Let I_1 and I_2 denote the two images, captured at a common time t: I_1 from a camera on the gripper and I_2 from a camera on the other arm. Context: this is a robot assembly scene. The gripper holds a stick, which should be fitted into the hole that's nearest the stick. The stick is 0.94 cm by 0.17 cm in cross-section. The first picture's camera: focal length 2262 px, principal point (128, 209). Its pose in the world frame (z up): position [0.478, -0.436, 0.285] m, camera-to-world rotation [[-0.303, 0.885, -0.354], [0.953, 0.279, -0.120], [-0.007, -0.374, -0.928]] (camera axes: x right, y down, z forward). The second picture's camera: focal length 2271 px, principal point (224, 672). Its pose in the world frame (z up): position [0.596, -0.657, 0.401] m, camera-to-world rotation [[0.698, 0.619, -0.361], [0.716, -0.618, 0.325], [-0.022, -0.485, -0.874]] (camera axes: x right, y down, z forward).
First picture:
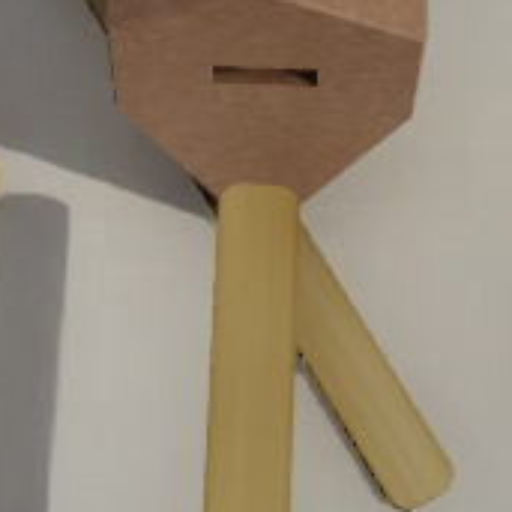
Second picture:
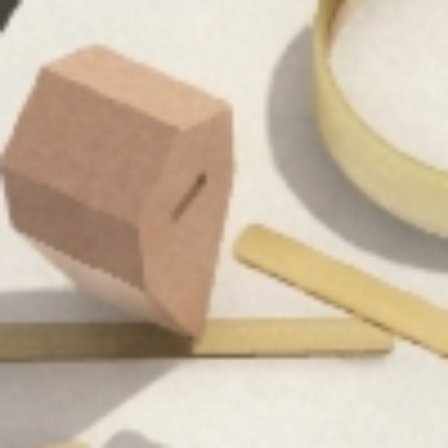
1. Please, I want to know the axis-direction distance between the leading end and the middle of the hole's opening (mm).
11.5 mm
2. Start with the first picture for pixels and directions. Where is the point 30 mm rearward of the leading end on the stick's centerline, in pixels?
(249, 440)
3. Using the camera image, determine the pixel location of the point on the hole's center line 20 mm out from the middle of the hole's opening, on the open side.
(257, 239)
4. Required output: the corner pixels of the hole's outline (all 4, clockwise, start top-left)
(211, 66), (318, 70), (317, 86), (211, 82)
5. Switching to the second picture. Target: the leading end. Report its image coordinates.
(238, 237)
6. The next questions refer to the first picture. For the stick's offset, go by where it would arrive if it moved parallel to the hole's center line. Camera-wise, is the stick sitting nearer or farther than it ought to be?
farther
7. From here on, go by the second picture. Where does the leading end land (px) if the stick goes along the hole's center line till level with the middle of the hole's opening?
(190, 215)
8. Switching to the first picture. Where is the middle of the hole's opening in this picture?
(264, 76)
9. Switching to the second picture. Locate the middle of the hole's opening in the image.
(188, 198)
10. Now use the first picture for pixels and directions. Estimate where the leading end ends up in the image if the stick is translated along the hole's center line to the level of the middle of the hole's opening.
(263, 95)
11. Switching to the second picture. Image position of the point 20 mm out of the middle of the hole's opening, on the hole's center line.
(274, 238)
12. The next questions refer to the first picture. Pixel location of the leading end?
(259, 187)
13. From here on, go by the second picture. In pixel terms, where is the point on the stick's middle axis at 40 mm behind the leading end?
(413, 319)
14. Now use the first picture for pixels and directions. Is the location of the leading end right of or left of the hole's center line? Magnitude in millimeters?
0.0 mm
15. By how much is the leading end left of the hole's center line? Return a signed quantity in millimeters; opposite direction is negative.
0.0
